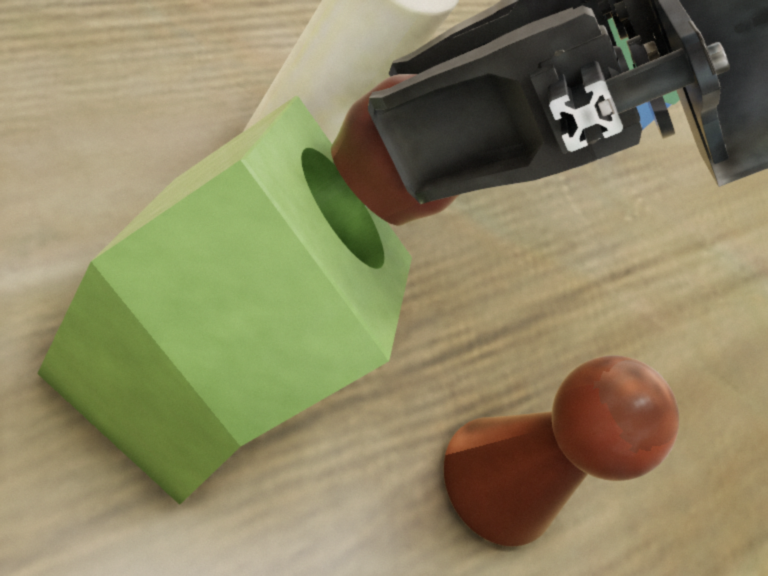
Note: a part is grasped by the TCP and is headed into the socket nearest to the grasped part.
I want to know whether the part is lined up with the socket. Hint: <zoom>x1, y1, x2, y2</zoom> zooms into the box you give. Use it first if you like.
<zoom>280, 120, 530, 370</zoom>
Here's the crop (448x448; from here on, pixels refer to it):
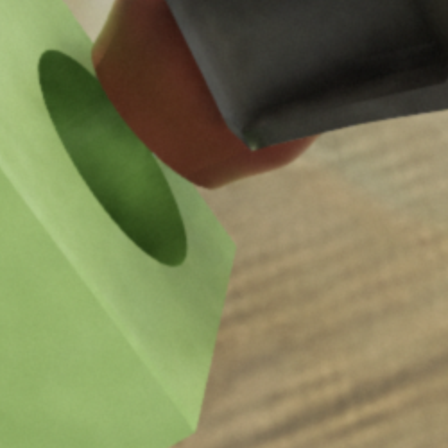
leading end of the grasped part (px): (159, 113)
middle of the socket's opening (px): (115, 157)
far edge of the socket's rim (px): (143, 138)
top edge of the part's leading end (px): (95, 37)
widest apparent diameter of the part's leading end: 198 px
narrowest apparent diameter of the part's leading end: 63 px
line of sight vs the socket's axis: 73 degrees
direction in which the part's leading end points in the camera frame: [-0.72, 0.59, 0.37]
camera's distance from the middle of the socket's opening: 24.4 cm
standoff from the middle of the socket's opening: 7.3 mm
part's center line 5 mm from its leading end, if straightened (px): (190, 93)
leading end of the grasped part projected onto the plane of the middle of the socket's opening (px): (114, 142)
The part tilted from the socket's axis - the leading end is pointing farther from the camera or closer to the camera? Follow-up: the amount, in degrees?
farther, 4 degrees
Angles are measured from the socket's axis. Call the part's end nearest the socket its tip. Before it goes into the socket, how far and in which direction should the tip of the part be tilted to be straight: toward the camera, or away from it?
4° toward the camera
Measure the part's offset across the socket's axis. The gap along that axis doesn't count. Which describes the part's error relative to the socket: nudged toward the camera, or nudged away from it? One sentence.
It's nudged away from the camera.
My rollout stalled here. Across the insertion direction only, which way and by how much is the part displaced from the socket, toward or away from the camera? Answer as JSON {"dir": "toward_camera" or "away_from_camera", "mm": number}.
{"dir": "away_from_camera", "mm": 3.6}
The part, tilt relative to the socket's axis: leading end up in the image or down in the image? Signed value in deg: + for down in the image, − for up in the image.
8
